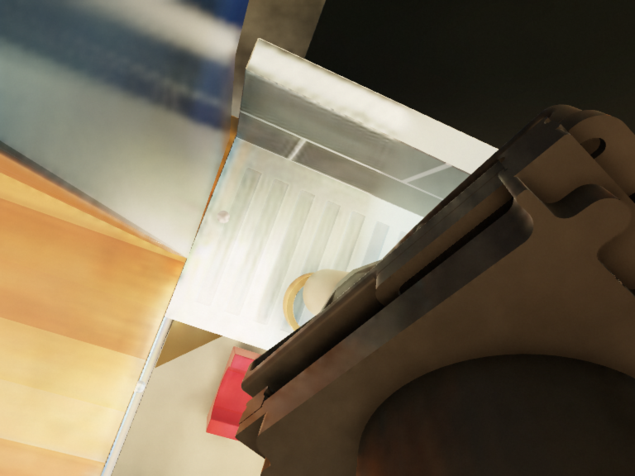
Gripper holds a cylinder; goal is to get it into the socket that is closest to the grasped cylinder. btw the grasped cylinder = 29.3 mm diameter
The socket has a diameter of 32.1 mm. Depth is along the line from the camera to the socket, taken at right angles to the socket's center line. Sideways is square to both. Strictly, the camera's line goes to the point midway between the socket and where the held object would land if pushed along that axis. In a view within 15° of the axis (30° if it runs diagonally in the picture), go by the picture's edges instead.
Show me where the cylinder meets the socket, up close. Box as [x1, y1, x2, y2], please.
[250, 220, 380, 350]
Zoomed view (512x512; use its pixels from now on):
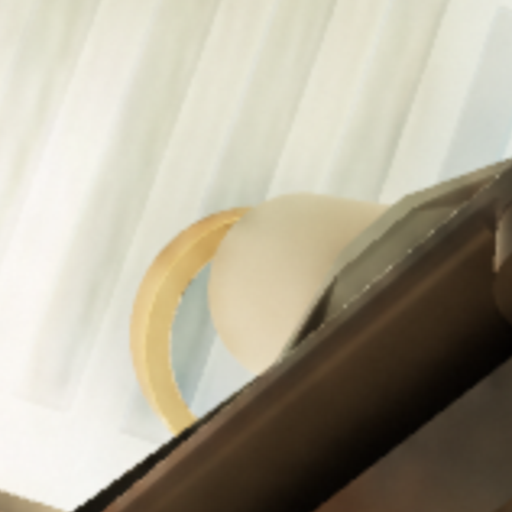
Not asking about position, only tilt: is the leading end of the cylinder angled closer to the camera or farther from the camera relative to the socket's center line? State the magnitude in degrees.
1.5° closer
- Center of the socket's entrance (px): [275, 344]
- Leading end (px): [301, 288]
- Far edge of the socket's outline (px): [367, 388]
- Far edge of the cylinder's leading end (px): [382, 328]
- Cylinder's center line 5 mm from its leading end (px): [310, 291]
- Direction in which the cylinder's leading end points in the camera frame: [-0.26, 0.03, 0.97]
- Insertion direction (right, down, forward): [-0.23, 0.03, 0.97]
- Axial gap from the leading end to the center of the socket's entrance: 1 mm
